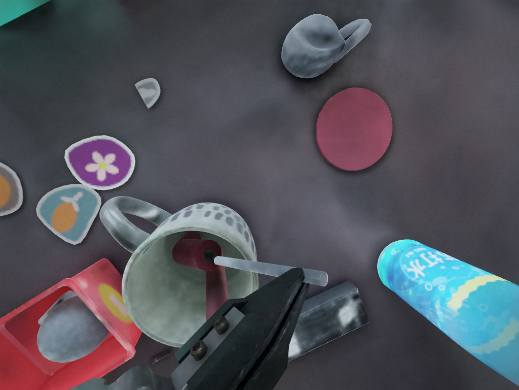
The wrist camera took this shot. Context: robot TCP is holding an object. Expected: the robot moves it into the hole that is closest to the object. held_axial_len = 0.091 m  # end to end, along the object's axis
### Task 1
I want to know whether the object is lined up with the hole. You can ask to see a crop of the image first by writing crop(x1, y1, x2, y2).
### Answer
crop(180, 210, 280, 310)
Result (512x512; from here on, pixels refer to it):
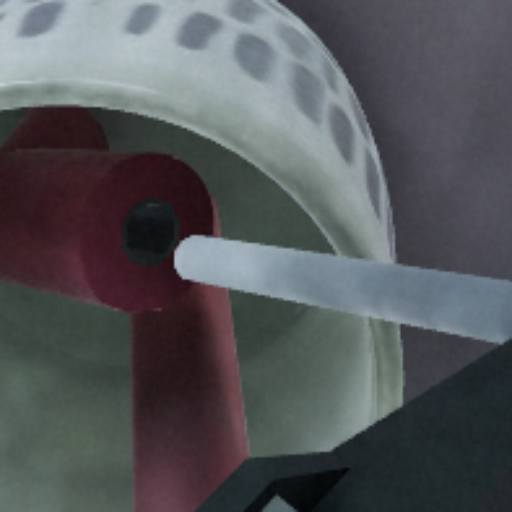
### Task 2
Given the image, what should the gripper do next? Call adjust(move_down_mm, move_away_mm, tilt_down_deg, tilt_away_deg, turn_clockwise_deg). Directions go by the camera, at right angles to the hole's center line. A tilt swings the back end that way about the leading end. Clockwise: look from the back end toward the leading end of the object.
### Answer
adjust(-2.7, -2.6, 0, 1, 0)
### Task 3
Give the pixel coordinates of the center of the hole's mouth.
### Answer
(150, 232)
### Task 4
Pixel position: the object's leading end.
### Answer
(190, 257)
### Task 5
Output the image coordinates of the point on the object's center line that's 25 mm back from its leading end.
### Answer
(291, 274)
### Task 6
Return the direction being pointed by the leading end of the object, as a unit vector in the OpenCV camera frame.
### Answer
[-0.68, 0.13, 0.72]
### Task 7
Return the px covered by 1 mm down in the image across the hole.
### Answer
6.8
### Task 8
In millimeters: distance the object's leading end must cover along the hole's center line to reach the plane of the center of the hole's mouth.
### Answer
8.3 mm
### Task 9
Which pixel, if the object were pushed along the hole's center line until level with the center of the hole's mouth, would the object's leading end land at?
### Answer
(160, 252)
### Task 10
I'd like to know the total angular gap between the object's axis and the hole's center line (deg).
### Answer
1 degree
